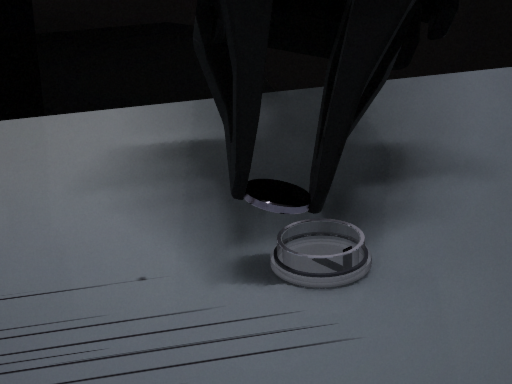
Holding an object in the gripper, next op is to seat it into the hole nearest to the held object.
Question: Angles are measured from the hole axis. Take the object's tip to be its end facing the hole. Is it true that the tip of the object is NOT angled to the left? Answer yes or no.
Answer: no
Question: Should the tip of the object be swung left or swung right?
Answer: It should be swung right.
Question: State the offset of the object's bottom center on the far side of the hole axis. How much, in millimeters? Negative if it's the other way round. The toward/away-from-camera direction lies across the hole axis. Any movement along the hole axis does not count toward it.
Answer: -4.8
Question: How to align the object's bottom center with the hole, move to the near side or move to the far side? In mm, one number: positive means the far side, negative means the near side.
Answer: 4.8
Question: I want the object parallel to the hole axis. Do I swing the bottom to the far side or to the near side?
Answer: Far side
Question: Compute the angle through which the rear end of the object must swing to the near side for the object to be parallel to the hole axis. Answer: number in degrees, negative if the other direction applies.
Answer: 3.9
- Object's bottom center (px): (275,202)
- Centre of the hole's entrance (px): (320,237)
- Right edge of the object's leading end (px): (310,208)
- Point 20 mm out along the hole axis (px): (320,173)
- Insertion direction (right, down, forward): [0.03, 0.91, 0.41]
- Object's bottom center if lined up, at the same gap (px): (320,194)
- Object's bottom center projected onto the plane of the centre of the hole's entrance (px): (276,245)
